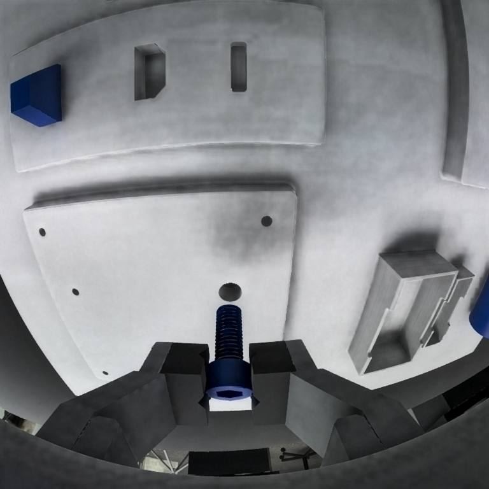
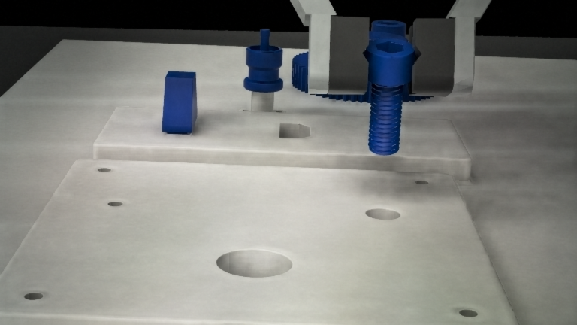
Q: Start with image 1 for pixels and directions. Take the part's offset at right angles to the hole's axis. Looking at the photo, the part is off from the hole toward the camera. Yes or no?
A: Yes
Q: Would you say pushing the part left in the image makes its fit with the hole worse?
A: Yes
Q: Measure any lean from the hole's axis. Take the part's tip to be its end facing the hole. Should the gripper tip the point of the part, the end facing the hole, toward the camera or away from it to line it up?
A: Away from it
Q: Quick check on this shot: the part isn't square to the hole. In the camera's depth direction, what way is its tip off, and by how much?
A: Toward the camera, 11°
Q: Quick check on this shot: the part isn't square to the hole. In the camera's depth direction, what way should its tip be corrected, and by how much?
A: Away from the camera, 11°
